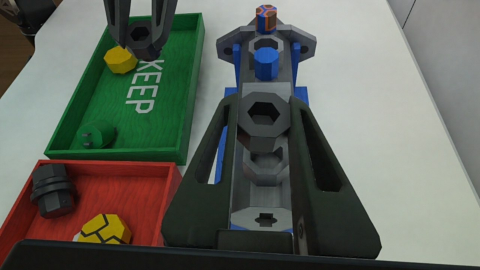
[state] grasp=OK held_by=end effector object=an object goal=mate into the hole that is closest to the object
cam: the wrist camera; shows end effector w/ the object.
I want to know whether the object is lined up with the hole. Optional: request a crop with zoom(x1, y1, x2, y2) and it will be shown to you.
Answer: zoom(190, 110, 300, 220)
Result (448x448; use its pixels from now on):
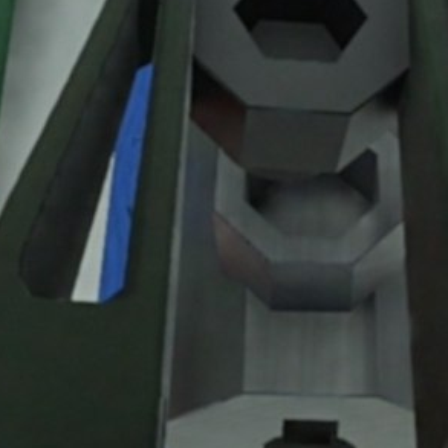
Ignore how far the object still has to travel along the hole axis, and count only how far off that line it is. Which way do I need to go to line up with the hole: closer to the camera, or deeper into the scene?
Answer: Deeper into the scene.
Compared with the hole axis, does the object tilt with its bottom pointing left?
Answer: Yes
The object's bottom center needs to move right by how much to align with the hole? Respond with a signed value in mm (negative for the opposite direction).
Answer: 3.9
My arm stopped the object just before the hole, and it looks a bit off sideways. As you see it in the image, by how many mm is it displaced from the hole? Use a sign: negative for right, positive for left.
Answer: +3.9 mm
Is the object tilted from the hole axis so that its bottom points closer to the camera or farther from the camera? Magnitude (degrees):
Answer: Farther, 1°
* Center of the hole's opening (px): (311,177)
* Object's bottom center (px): (280,122)
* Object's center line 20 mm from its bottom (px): (299,18)
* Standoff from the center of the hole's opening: 17.6 mm
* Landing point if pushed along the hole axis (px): (282,196)
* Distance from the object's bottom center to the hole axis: 5.0 mm
